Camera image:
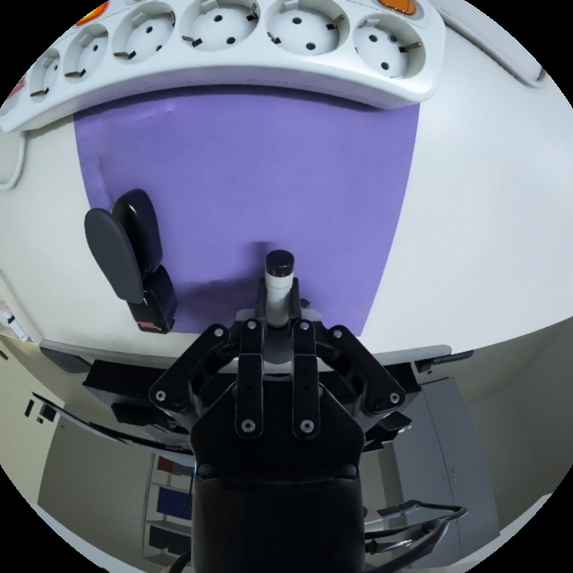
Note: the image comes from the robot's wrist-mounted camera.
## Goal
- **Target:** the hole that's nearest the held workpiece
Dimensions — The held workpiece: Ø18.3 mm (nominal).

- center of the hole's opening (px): (278, 321)
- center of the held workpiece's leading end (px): (277, 318)
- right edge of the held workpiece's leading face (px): (288, 319)
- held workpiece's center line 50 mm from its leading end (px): (279, 269)
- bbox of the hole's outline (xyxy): [265, 312, 290, 330]
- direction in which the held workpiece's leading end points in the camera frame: [-0.06, 0.72, 0.69]
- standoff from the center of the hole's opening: 5.8 mm
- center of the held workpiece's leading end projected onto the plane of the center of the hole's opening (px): (277, 323)
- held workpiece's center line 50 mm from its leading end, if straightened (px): (278, 265)
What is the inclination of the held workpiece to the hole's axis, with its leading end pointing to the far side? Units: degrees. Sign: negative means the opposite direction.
5
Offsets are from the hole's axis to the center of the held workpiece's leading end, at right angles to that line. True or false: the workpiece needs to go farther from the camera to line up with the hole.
True
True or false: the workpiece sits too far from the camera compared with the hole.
False
